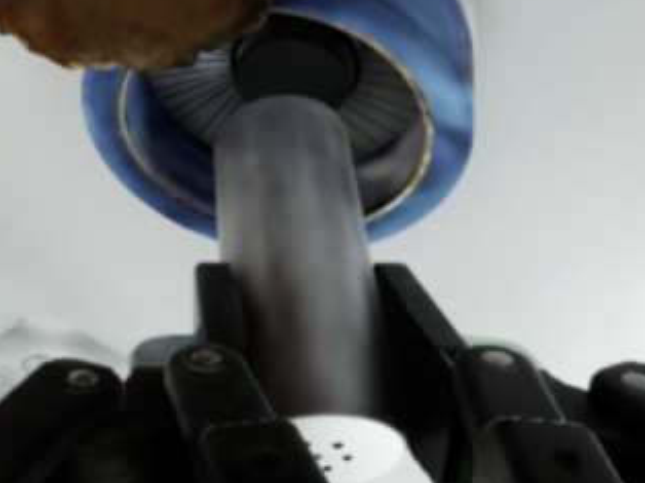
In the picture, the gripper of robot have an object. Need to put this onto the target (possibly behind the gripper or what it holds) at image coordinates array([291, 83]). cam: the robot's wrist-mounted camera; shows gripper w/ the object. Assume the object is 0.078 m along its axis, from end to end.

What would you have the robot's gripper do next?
Swing the object's back end 12° to the left and 3° away from the viewer, pivoting on its leading end. Move the object 1.5 mm toward the viewer. Then slide it straight on.
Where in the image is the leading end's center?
(280, 146)
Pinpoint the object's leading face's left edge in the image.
(214, 144)
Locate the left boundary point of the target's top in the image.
(232, 73)
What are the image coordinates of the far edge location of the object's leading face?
(272, 191)
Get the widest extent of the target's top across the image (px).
118
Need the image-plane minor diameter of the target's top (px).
88
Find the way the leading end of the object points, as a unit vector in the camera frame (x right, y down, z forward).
[0.00, -0.76, 0.64]
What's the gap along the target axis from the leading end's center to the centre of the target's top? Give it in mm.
20.2 mm
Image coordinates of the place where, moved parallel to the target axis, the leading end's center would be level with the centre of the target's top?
(291, 88)
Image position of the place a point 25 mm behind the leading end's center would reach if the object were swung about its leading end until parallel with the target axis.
(264, 227)
